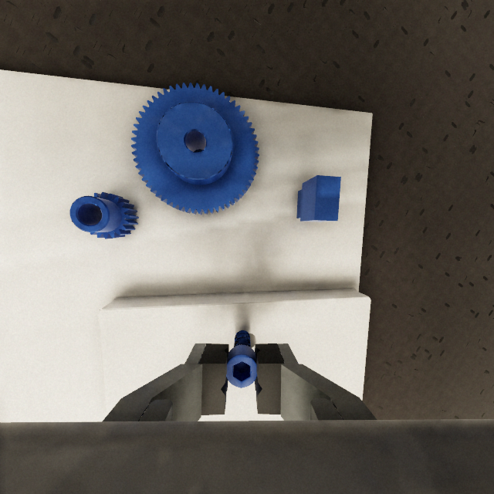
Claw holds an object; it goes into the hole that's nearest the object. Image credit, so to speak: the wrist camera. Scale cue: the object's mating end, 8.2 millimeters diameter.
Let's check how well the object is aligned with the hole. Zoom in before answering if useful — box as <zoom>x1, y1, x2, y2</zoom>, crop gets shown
<zoom>170, 310, 270, 410</zoom>
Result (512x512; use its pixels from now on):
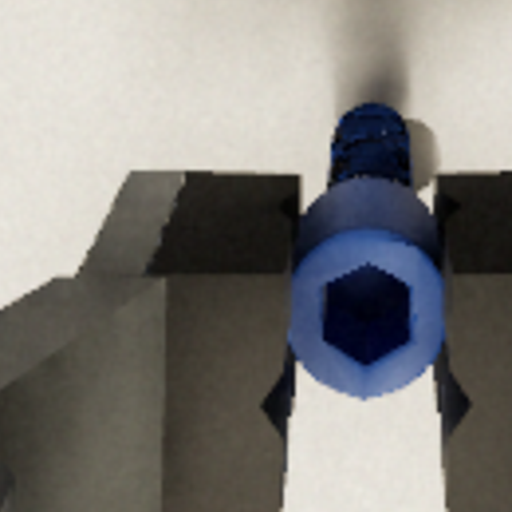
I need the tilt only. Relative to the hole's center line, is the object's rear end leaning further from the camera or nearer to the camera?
Nearer
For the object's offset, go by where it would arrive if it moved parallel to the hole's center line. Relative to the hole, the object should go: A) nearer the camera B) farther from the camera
B
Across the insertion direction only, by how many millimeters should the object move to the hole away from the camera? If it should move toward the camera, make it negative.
+4.5 mm
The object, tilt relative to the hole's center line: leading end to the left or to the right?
Right
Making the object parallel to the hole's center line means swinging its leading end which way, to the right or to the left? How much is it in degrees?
Left, 6°
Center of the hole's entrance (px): x=401, y=158
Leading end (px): x=370, y=139
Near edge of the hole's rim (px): x=392, y=121
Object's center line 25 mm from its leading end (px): x=367, y=286
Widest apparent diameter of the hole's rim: 84 px
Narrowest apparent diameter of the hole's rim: 75 px
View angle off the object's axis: 24°
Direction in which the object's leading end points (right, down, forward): [-0.01, 0.03, 1.00]
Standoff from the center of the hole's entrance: 2.1 mm
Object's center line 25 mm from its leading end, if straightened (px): x=408, y=325
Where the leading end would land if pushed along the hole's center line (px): x=368, y=128
